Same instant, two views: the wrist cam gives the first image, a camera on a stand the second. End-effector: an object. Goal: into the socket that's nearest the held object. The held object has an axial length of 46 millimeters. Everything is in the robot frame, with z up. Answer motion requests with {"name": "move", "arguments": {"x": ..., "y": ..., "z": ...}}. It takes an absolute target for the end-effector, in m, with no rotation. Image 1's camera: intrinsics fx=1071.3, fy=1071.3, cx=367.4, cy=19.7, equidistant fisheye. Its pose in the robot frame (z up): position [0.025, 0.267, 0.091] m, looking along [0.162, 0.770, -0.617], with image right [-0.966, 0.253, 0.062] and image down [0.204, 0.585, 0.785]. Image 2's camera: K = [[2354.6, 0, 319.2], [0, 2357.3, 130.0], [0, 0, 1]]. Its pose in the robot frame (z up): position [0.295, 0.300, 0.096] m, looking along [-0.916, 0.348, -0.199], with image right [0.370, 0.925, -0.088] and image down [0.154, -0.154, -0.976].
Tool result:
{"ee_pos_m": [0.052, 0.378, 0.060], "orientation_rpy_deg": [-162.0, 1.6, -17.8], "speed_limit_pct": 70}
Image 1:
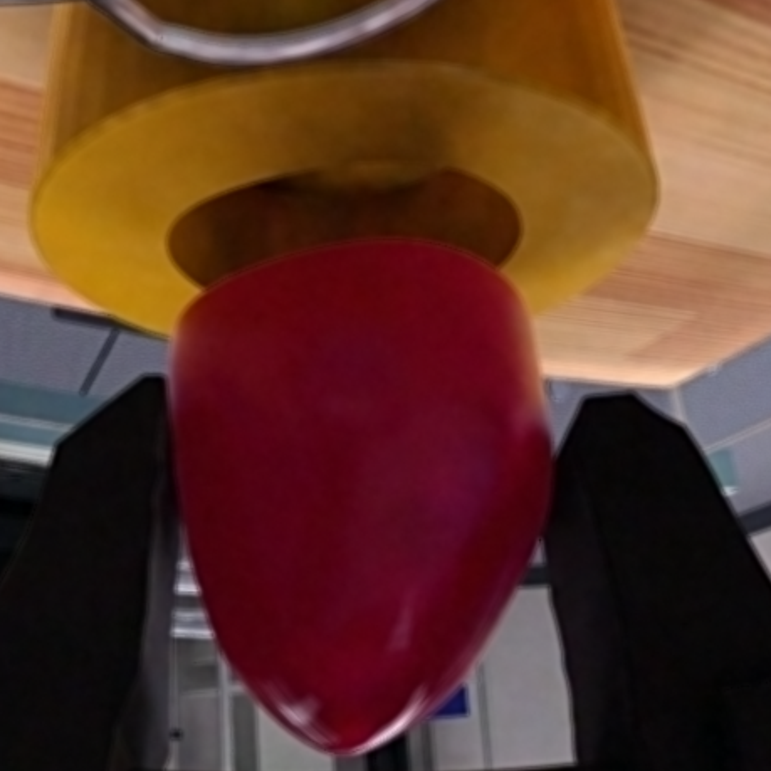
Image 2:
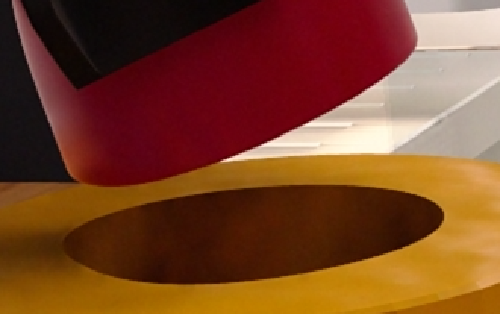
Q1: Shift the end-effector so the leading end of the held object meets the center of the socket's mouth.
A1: {"name": "move", "arguments": {"x": 0.052, "y": 0.378, "z": 0.046}}
